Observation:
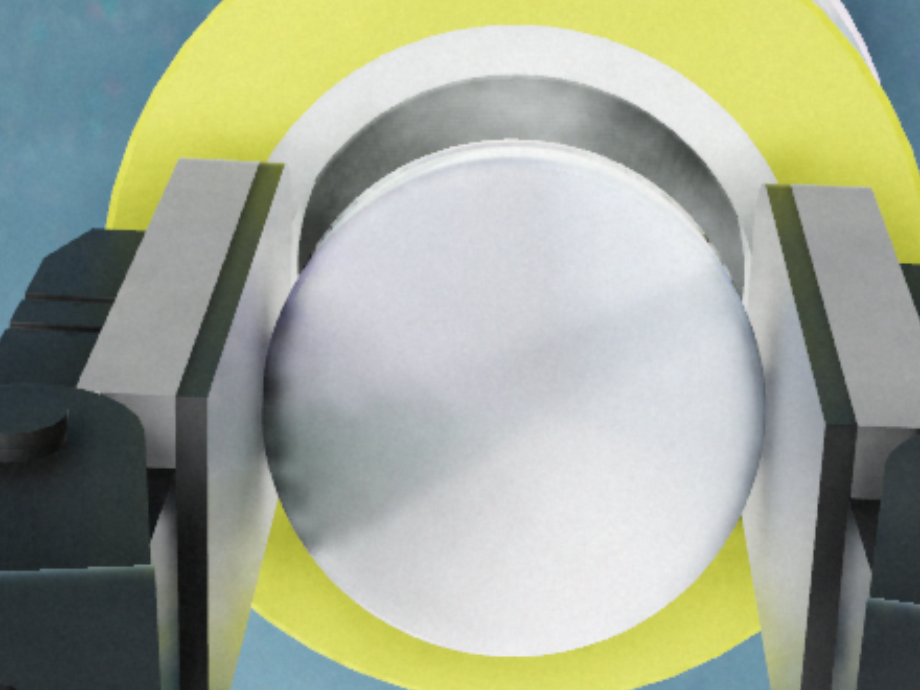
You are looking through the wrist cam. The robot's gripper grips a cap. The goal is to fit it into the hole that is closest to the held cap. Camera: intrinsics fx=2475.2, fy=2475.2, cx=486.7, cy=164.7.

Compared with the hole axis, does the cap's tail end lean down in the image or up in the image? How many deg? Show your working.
Leading end at (516, 359)
10 mm back along its center line: (514, 385)
If it were straight, that would be at (512, 396)
The difference has a component of 10.9 px up in the image
At about 15.63 px/mm, that's 10.9 / 15.63 = 0.7 mm
Its tail end leans asin(0.7 / 10) = 4° that way, so its leading end points down in the image
Answer: Up, 4°

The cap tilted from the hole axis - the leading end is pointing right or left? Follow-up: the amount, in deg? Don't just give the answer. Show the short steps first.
Leading end at (516, 359)
10 mm back along its center line: (514, 385)
If it were straight, that would be at (512, 396)
The difference has a component of 1.2 px right
At about 16.03 px/mm, that's 1.2 / 16.03 = 0.1 mm
Its tail end leans asin(0.1 / 10) = 1° that way, so its leading end points left
Answer: Left, 1°

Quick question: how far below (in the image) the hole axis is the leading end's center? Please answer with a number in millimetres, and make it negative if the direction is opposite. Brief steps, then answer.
Leading end at (516, 359), hole at (517, 305)
Gap along the axis ≈ 2.1 mm
Pushed straight in, it lands at (516, 352)
Its miss has a component of 47.4 px down in the image
Scale that way ≈ 14.58 px/mm
Offset = 47.4 / 14.58 = 3.3 mm
Answer: 3.3
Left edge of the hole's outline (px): (278, 303)
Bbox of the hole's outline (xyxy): [279, 74, 756, 530]
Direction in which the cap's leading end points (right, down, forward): [0.02, -0.08, 1.00]
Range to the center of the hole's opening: 16.6 cm
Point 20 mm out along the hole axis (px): (510, 374)
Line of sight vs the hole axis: 12°
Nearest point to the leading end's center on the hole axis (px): (516, 311)
